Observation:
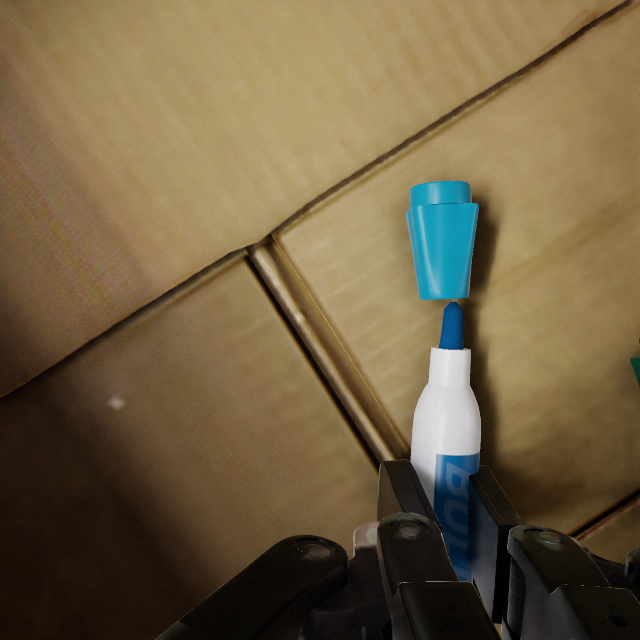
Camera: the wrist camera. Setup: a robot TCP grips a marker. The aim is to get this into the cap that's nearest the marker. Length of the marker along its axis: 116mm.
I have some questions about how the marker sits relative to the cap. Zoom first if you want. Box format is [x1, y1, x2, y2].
[380, 270, 550, 440]
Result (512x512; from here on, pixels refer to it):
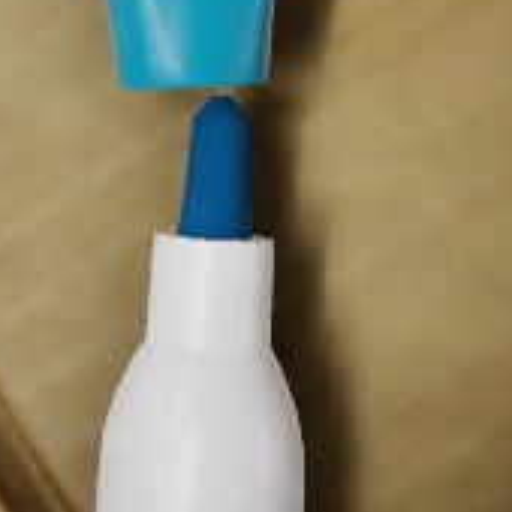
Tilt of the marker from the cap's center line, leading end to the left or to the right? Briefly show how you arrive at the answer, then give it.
Leading end at (221, 95)
30 mm back along its center line: (201, 445)
If it were straight, that would be at (233, 445)
The difference has a component of 31.5 px to the left
At about 11.91 px/mm, that's 31.5 / 11.91 = 2.6 mm
Its back end leans asin(2.6 / 30) = 5° that way, so its leading end points to the right
Answer: right
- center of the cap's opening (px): (192, 86)
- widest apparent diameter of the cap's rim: 133 px
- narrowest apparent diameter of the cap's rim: 3 px
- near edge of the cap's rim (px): (192, 87)
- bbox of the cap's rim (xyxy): [126, 83, 259, 89]
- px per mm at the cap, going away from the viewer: 0.2
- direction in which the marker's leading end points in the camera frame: [0.05, -1.00, -0.05]
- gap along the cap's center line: 0.9 mm
